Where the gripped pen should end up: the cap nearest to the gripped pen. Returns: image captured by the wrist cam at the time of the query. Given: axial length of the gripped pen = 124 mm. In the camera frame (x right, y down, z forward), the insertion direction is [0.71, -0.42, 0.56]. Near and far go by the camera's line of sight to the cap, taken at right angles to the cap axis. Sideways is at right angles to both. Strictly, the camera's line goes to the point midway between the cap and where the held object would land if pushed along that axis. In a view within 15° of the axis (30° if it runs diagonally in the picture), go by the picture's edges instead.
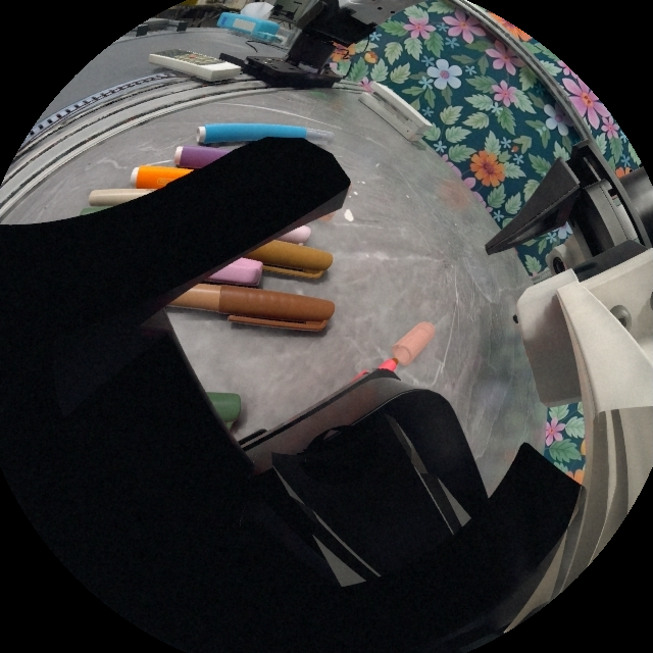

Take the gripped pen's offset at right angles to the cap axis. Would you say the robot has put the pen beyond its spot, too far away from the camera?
Yes
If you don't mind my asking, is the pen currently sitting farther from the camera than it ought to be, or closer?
farther
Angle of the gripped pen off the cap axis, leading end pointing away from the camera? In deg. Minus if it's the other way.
4
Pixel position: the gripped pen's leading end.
(397, 359)
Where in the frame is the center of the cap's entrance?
(401, 354)
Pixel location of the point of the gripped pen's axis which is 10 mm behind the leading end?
(389, 367)
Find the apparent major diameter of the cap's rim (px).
17 px
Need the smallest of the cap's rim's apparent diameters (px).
12 px
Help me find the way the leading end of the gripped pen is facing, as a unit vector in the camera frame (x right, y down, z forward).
[0.68, -0.39, 0.62]
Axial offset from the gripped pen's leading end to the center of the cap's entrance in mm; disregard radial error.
4 mm
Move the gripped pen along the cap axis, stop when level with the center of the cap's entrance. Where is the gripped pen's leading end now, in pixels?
(400, 356)
